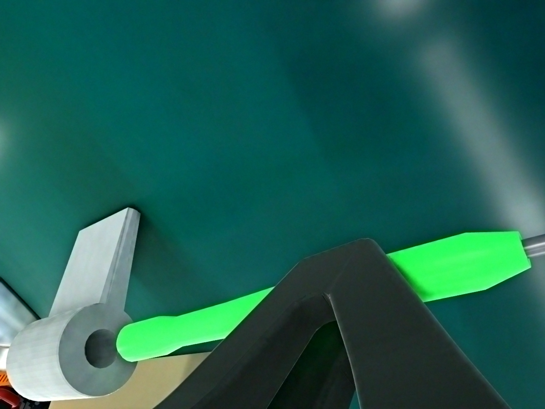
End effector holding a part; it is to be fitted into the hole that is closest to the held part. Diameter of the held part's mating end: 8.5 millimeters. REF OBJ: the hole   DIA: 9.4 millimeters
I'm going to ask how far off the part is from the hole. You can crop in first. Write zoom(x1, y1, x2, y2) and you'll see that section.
zoom(30, 219, 220, 409)
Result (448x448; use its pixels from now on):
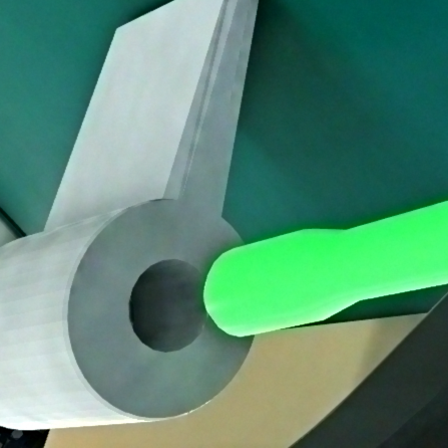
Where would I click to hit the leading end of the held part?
[225, 295]
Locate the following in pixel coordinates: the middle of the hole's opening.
[170, 304]
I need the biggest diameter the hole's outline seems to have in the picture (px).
94
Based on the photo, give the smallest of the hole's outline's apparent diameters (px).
80
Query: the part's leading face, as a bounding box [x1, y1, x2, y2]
[195, 259, 253, 331]
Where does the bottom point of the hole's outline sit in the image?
[174, 351]
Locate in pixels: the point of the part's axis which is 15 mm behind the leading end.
[326, 271]
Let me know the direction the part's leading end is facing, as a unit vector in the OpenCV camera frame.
[-0.80, 0.31, 0.51]
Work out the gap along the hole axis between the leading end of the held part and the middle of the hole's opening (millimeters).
9
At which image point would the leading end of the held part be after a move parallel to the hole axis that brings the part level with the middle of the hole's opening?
[174, 304]
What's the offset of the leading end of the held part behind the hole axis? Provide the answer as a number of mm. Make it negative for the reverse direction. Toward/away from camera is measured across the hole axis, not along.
0
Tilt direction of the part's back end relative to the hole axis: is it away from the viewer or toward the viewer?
away
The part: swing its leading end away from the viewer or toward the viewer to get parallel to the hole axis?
away
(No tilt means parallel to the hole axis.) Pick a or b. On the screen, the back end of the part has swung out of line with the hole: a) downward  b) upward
b
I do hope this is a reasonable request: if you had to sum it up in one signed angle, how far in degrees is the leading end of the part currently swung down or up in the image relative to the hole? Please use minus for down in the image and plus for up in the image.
-2°
